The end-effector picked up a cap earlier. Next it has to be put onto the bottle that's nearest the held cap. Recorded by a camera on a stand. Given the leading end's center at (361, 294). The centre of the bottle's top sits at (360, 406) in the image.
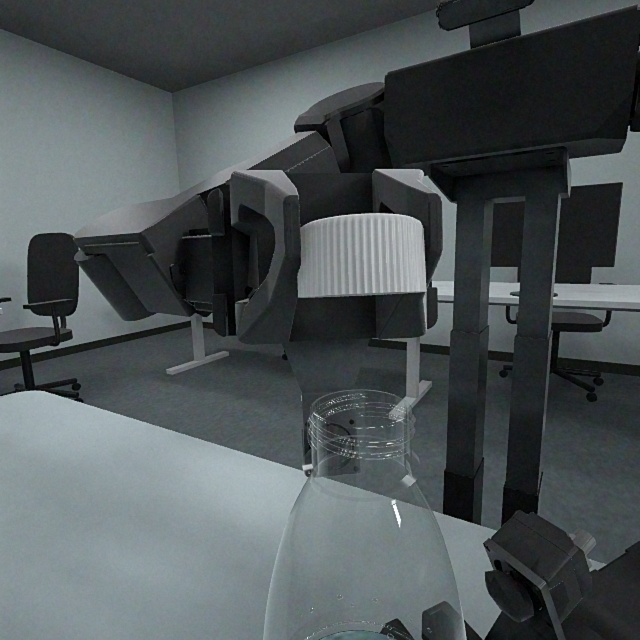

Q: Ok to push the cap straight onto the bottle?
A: Not yet. Swing the cap's rear end 8° nearer to the camera, pivoting on its leading end. Move the cap 3 mm further from the camera. Then push it straight on.
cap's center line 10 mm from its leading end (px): (359, 254)
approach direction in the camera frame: [0.03, 0.98, 0.18]
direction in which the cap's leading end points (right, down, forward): [0.04, 1.00, 0.04]
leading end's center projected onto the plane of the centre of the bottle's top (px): (362, 409)
